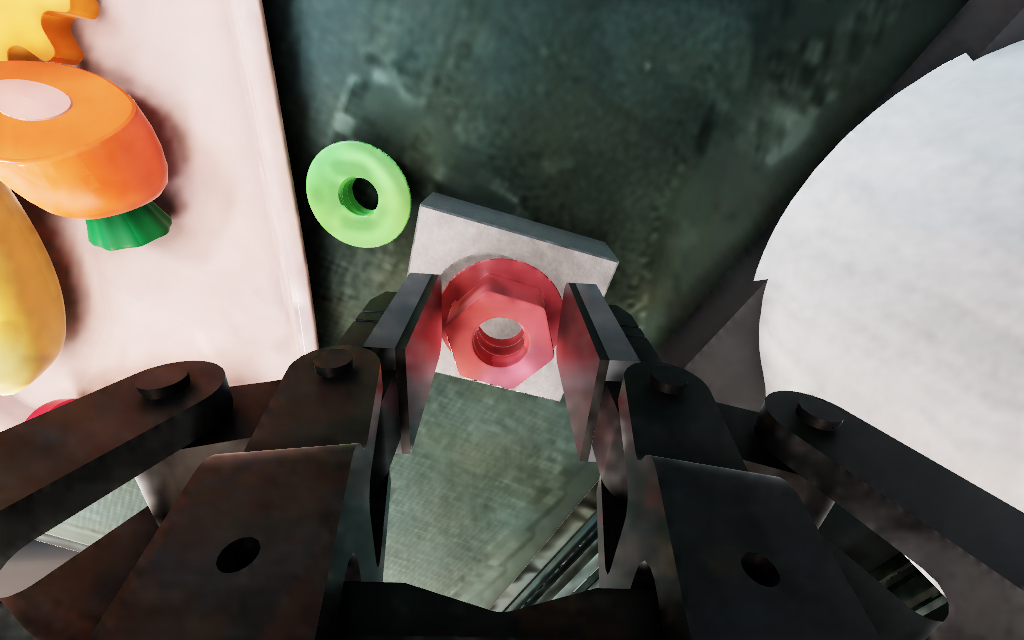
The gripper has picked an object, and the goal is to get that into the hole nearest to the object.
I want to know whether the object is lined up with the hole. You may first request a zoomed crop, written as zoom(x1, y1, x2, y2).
zoom(350, 110, 640, 400)
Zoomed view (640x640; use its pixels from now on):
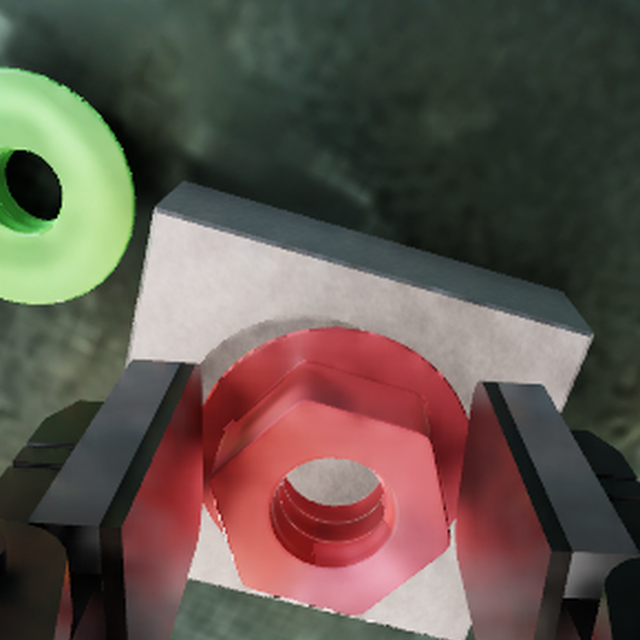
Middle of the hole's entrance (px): (306, 440)
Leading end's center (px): (333, 461)
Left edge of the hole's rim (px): (176, 428)
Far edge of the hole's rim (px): (296, 549)
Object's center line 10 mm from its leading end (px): (332, 500)
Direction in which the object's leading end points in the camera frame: [-0.01, -0.43, 0.90]
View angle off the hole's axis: 25°
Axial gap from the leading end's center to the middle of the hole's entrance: 28.0 mm
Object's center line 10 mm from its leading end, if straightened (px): (331, 501)
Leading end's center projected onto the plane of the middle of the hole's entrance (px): (338, 376)

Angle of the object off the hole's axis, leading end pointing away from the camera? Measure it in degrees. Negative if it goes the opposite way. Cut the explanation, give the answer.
1

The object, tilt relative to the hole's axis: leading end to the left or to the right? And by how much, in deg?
Left, 1°

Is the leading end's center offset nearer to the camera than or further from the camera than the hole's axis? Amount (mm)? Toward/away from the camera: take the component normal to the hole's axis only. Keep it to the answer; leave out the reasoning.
Nearer, 10.8 mm
